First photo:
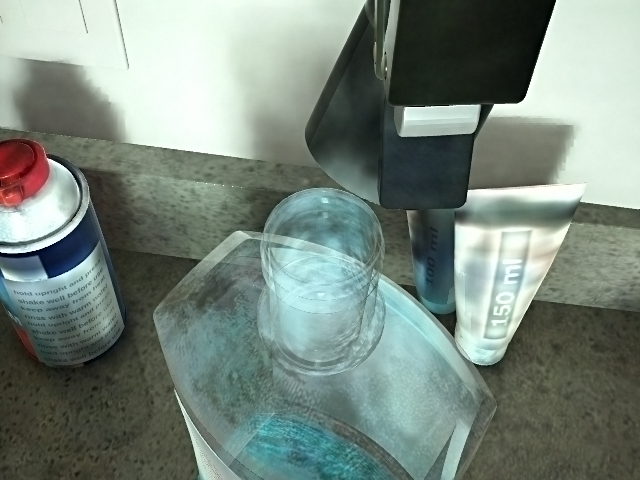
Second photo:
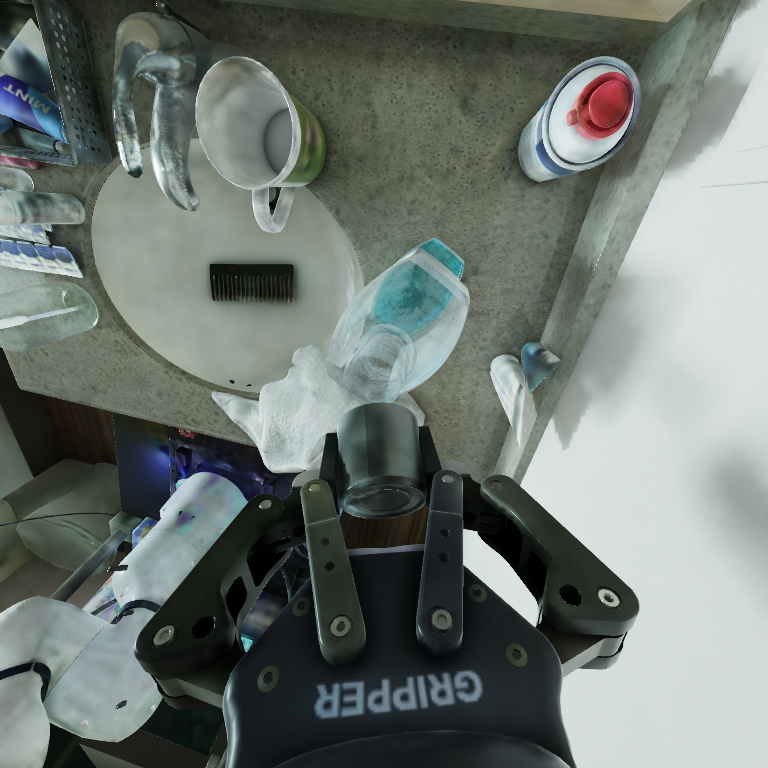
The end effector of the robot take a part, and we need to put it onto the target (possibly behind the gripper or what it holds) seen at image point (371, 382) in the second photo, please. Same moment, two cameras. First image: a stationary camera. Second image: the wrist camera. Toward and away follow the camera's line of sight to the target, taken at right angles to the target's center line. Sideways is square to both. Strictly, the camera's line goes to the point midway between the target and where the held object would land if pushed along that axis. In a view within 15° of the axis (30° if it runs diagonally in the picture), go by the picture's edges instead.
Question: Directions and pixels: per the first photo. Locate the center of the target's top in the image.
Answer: (322, 233)
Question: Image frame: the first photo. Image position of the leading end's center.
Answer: (377, 159)
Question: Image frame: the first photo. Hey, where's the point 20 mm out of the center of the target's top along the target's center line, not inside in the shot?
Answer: (322, 189)
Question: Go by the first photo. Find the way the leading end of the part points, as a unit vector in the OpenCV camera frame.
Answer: [-0.36, 0.73, 0.58]
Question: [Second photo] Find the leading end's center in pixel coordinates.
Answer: (377, 426)
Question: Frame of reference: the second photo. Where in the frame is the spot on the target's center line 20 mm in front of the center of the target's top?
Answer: (363, 398)
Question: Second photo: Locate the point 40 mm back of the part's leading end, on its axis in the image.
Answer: (383, 498)
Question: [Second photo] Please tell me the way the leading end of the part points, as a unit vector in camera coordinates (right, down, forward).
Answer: [-0.08, -0.74, 0.67]
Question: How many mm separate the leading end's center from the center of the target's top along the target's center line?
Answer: 23.2 mm
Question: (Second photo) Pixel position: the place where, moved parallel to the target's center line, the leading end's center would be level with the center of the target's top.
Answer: (385, 405)
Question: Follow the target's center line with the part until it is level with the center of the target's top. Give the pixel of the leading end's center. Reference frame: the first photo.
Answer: (372, 212)
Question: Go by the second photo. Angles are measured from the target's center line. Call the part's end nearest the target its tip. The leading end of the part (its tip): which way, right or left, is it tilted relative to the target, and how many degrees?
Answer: Left, 21°
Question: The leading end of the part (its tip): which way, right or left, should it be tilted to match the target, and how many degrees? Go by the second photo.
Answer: Right, 21°
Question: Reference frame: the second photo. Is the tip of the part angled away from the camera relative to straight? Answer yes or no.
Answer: no
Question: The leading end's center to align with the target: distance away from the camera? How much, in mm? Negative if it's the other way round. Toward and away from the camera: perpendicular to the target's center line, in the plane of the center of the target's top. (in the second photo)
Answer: -10.8
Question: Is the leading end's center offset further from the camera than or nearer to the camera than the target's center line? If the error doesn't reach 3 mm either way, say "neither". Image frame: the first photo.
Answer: further
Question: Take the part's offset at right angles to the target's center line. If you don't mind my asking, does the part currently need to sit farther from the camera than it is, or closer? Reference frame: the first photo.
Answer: closer
